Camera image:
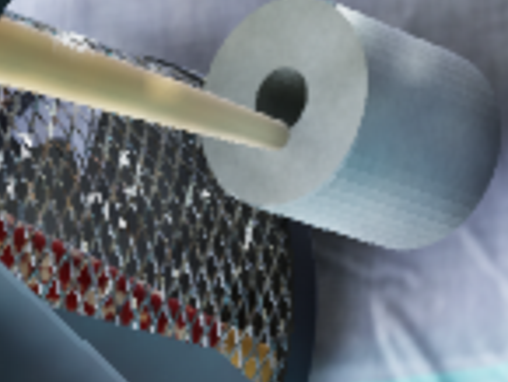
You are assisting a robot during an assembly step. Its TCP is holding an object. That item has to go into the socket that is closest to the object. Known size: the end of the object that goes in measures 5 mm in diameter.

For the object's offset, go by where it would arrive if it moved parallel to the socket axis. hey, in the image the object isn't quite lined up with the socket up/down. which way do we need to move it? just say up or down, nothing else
up
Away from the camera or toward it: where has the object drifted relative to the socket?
Toward it
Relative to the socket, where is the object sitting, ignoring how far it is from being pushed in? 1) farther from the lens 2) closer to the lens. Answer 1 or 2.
2
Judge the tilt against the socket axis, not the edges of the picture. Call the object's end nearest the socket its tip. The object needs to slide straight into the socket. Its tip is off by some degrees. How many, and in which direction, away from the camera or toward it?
16 degrees, away from the camera.
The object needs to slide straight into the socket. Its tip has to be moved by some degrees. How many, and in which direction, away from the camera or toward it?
16 degrees, toward the camera.
